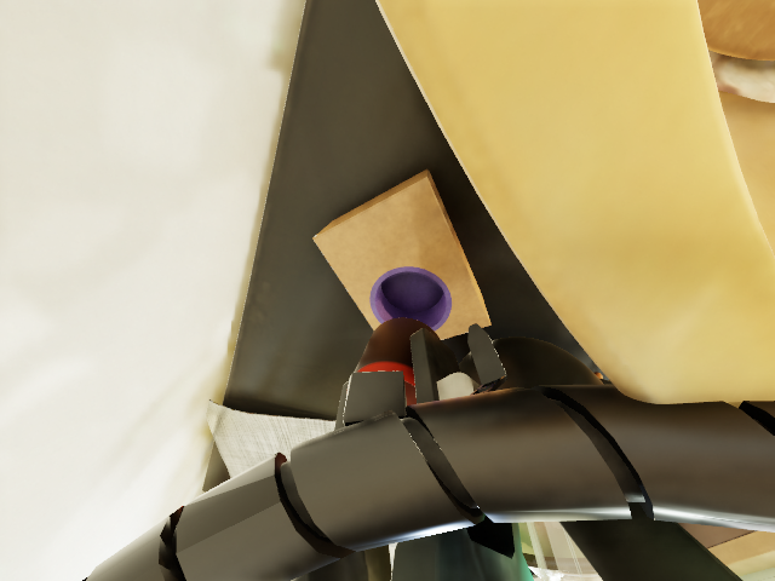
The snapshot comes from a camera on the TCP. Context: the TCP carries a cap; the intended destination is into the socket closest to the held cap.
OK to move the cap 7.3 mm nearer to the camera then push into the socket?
No. Swing the cap's back end 5 deg to the right and 10 deg further from the camera, pivoting on its leading end. Then make that move, and push it straight in.

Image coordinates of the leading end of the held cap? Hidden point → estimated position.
[405, 351]

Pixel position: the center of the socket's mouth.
[409, 304]

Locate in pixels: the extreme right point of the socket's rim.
[446, 308]

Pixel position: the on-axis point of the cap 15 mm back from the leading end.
[401, 369]

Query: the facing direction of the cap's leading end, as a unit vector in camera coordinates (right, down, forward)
[0.21, -0.33, 0.92]

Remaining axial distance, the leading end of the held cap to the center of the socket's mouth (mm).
33.4 mm
